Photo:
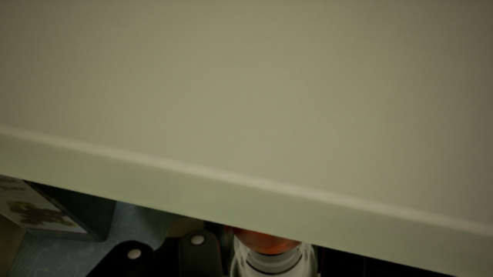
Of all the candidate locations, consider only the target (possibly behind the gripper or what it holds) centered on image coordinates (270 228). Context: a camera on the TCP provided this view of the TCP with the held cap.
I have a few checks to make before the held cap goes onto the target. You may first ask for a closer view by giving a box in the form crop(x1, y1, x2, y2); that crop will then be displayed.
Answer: crop(190, 107, 360, 277)
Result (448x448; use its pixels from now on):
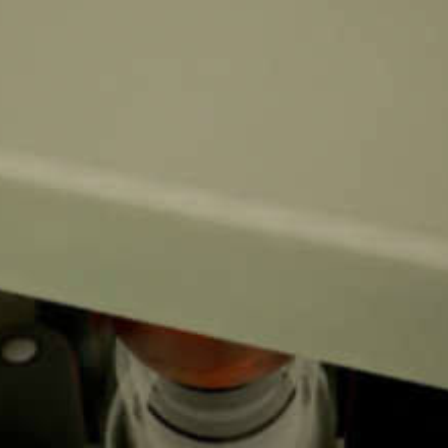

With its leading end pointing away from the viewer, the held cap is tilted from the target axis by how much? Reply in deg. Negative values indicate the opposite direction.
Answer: -1.4

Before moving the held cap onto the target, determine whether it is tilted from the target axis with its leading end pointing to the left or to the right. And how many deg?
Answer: left, 0.7°

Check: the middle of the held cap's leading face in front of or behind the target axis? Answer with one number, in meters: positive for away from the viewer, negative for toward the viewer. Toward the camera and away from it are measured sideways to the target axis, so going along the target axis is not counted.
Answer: 0.0041

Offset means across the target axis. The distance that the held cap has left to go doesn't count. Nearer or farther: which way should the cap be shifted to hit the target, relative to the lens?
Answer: Nearer

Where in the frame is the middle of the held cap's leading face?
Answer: (214, 278)

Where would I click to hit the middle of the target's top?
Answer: (213, 320)

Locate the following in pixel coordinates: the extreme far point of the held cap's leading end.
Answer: (204, 177)

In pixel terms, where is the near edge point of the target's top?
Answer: (222, 411)

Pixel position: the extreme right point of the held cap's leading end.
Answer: (326, 268)

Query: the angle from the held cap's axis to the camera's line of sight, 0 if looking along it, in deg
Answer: 20.4°

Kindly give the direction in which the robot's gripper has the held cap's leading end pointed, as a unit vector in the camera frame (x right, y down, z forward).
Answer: [0.06, 0.48, 0.88]

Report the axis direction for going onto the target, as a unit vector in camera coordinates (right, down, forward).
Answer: [0.07, 0.46, 0.89]

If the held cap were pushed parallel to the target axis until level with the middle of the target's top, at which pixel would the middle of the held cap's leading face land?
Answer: (215, 293)
